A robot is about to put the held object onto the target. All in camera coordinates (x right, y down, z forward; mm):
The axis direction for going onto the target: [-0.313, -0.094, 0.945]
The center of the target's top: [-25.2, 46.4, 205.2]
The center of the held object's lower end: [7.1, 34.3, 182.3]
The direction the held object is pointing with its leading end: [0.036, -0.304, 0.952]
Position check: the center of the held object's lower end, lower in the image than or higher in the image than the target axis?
Higher

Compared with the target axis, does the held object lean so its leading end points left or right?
Right

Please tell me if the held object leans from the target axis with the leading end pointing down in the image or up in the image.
Up

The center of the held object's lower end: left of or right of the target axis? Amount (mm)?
Right, 24.0 mm
